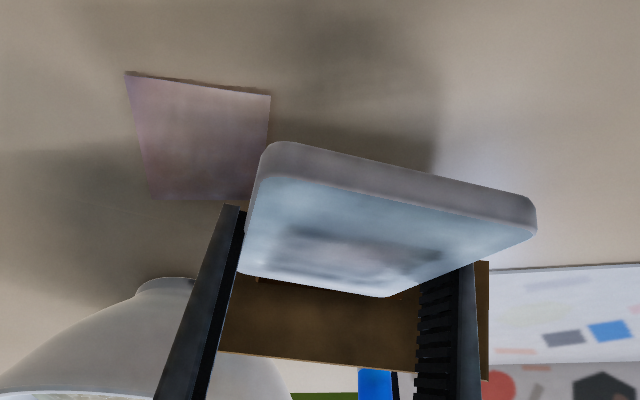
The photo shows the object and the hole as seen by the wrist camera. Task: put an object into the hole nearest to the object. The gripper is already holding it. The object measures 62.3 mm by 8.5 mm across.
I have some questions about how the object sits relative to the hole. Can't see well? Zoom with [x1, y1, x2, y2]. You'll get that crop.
[140, 40, 490, 390]
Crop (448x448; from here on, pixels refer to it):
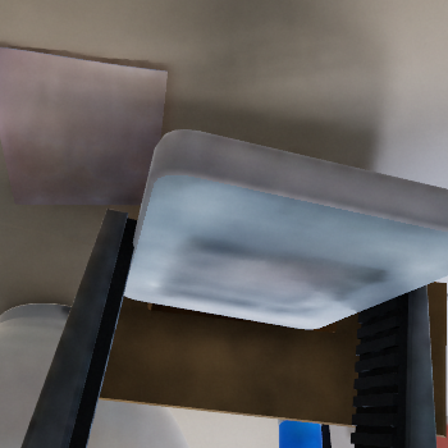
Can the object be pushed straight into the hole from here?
Not yet. Tilt the object's rear end 7.3° to the left and 6.6° toward the bottom of the picture, pivoting on its leading end. Move the object 0.0086 m to the right and 0.0007 m toward the bottom of the picture. Then push it straight in.
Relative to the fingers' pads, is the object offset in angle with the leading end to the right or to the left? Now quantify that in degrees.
Left, 1.0°
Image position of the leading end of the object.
[221, 302]
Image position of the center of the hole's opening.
[244, 307]
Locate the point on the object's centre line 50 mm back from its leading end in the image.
[269, 259]
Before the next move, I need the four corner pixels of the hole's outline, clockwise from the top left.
[151, 281], [337, 305], [335, 333], [147, 309]
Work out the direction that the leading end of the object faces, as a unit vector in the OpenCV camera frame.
[-0.24, 0.36, 0.90]
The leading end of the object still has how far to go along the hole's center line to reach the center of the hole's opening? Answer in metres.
Can't tell exactly when looking along the axis: probably 0.0000 to 0.0140 m. A look from the side would help.
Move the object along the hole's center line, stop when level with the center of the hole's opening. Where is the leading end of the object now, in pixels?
[218, 305]
